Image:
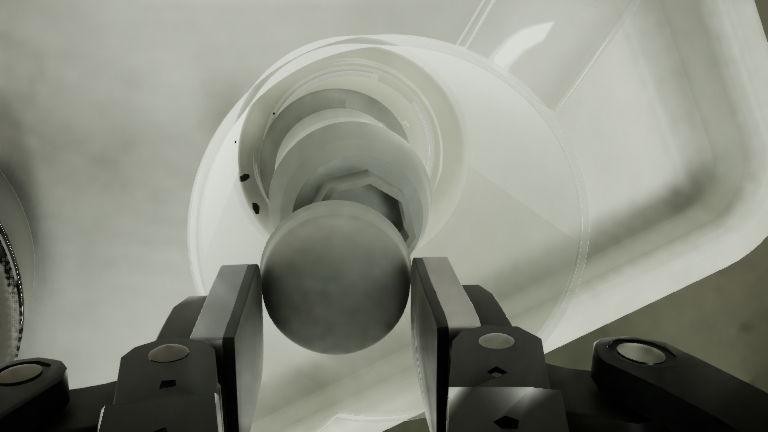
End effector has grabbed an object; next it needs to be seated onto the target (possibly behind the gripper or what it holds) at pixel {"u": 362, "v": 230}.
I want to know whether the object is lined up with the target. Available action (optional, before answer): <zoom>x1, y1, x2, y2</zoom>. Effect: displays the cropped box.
<zoom>200, 100, 490, 390</zoom>
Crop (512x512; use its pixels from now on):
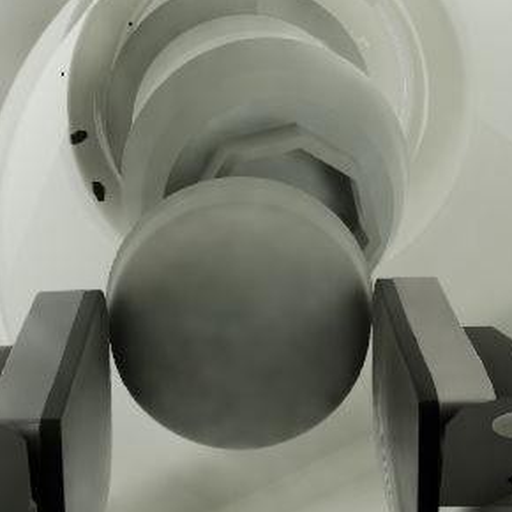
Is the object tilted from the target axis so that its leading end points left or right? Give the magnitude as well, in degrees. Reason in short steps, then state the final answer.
Leading end at (240, 306)
10 mm back along its center line: (240, 338)
If it were straight, that would be at (248, 339)
The difference has a component of 7.5 px left
At about 9.6 px/mm, that's 7.5 / 9.6 = 0.8 mm
Its back end leans asin(0.8 / 10) = 5° that way, so its leading end points right
Answer: 5° right
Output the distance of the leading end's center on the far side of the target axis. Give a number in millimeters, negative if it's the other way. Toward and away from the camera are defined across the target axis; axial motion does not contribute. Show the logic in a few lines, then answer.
Leading end at (240, 306), target at (286, 230)
Gap along the axis ≈ 17.2 mm
Pushed straight on, it lands at (228, 258)
Its miss has a component of 9.4 px farther from the camera
Scale that way ≈ 7.76 px/mm
Offset = 9.4 / 7.76 = 1.2 mm
Answer: 1.2
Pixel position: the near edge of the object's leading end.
(200, 182)
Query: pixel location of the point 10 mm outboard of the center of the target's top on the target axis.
(296, 255)
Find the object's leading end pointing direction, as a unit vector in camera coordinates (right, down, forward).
[-0.05, -0.26, 0.96]
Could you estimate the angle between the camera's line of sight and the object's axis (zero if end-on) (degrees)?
19
